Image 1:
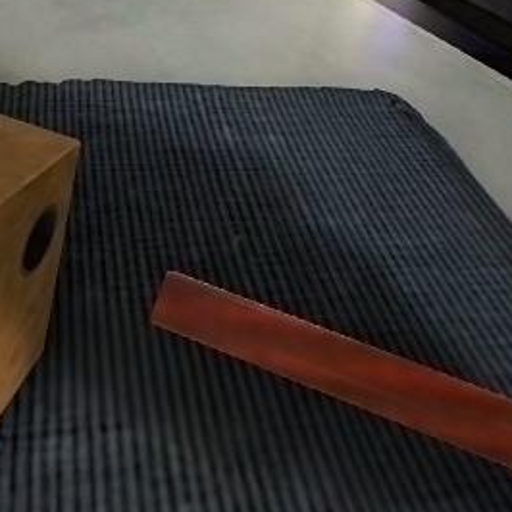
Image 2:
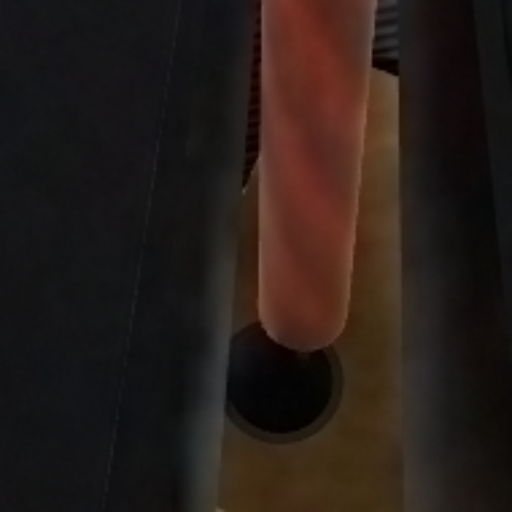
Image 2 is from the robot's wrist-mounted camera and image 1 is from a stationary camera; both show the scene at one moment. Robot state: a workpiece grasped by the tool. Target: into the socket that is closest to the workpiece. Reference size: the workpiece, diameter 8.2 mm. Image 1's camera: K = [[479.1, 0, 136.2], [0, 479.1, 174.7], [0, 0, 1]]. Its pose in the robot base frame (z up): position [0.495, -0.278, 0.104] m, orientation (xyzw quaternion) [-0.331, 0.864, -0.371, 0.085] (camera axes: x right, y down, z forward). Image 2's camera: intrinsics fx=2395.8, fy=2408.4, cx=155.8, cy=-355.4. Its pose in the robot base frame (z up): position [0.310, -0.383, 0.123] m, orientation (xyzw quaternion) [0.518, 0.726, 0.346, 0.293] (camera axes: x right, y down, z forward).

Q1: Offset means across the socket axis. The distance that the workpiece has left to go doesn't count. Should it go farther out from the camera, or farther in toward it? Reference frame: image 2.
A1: Farther out from the camera, 0.9 mm.
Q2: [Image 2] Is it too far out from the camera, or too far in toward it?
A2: Too far in toward the camera, 0.9 mm.
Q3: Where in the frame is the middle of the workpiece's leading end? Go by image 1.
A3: [159, 295]
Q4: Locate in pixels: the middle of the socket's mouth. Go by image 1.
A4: [40, 240]
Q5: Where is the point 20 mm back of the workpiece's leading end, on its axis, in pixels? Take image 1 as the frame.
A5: [290, 346]
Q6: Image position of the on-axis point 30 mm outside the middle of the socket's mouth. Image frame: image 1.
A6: [217, 307]
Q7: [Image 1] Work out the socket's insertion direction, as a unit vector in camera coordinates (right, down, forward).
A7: [-0.93, -0.31, 0.18]
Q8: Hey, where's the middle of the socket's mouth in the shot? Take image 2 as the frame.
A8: [279, 379]
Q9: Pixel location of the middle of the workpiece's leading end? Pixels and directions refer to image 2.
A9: [303, 308]
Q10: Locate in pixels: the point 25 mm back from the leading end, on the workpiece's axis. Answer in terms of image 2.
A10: [308, 196]
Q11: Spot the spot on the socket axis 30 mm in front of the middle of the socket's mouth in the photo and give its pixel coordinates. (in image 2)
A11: [279, 262]
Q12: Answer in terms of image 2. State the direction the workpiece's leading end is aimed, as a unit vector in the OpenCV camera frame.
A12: [0.03, 0.59, 0.80]
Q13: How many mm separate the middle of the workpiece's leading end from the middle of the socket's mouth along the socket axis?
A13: 21.2 mm
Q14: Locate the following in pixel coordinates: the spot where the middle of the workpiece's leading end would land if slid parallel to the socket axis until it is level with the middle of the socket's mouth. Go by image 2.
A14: [301, 388]
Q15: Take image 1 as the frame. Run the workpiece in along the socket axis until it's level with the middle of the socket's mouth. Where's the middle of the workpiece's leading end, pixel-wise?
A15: [33, 247]
